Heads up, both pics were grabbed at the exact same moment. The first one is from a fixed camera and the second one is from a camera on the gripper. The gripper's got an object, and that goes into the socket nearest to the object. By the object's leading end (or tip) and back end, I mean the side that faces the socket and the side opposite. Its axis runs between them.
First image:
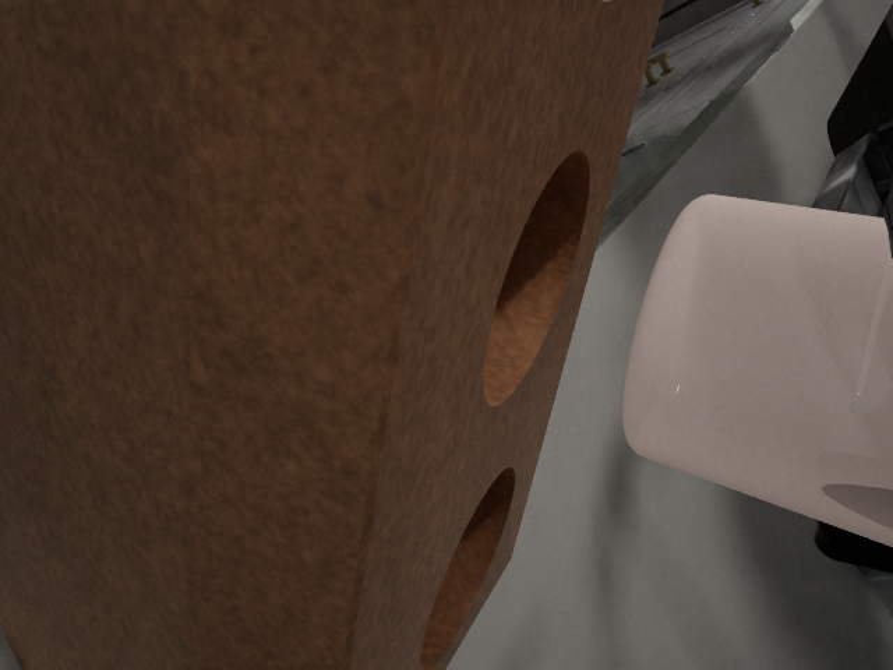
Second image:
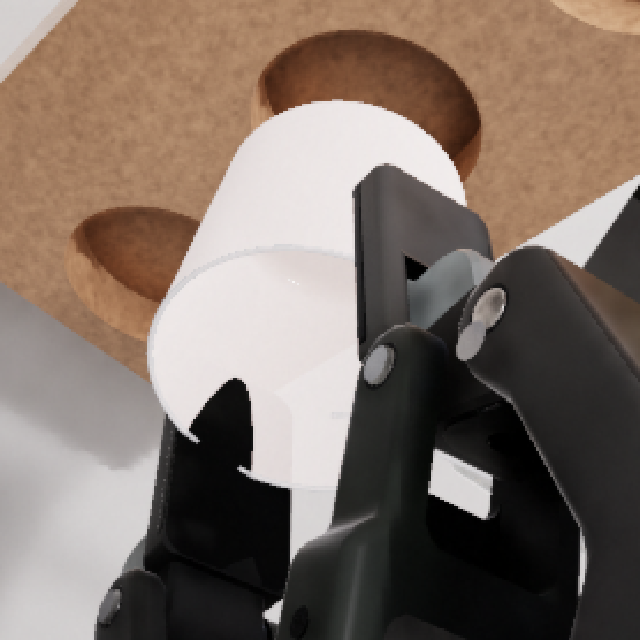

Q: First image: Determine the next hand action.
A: Tilt the object's back end 5.1° down in the image and 6.5° farther from the camera, pivoting on its leading end. Then slide it straight in.
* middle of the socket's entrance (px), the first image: [540, 282]
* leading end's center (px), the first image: [662, 323]
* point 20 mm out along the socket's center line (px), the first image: [650, 320]
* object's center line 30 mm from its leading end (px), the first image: [857, 372]
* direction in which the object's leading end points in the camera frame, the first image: [-0.87, -0.25, 0.42]
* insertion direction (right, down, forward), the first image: [-0.89, -0.34, 0.31]
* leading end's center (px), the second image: [346, 200]
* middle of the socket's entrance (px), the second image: [364, 129]
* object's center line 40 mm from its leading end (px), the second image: [313, 343]
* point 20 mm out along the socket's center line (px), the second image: [348, 194]
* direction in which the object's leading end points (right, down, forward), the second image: [0.12, -0.53, 0.84]
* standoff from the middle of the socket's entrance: 22.0 mm
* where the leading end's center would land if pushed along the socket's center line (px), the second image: [364, 127]
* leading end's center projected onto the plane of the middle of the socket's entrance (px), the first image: [540, 281]
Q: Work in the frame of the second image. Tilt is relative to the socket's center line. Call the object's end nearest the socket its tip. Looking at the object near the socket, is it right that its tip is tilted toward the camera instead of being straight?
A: No
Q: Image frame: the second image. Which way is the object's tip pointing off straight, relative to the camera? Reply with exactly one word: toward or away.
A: away
